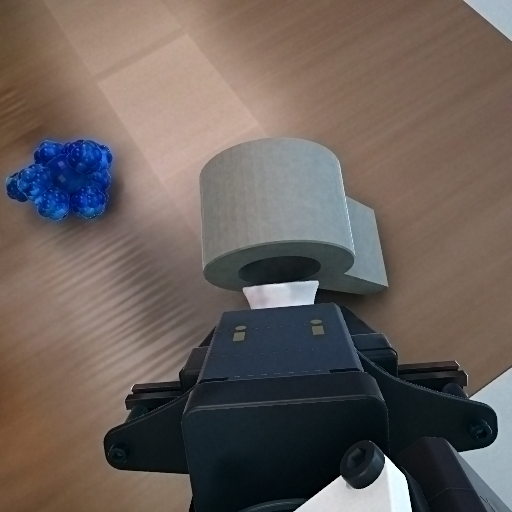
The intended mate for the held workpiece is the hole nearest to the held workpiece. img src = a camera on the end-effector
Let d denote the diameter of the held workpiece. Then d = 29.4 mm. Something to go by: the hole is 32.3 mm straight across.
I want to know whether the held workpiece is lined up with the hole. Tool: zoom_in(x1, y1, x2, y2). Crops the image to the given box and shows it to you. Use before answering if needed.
zoom_in(210, 180, 370, 340)
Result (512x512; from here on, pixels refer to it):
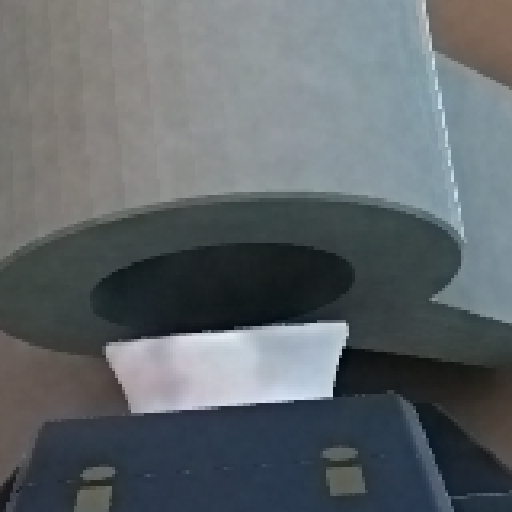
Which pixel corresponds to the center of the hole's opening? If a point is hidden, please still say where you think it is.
(221, 291)
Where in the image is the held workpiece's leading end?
(224, 333)
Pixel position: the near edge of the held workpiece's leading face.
(224, 330)
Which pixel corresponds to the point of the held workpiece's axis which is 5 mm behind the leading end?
(228, 374)
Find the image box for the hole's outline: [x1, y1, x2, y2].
[88, 243, 355, 332]
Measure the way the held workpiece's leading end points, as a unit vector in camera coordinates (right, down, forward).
[-0.09, -0.99, 0.09]
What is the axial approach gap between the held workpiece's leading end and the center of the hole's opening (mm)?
5
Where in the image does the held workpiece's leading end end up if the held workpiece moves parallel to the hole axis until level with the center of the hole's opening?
(221, 298)
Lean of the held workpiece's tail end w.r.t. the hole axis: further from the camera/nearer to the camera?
further
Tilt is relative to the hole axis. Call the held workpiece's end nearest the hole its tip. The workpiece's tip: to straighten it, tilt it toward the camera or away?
Away, by 15°.
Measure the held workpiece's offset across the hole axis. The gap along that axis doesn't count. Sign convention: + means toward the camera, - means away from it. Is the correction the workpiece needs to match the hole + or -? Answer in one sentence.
The correction is +.
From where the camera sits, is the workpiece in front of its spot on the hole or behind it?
behind
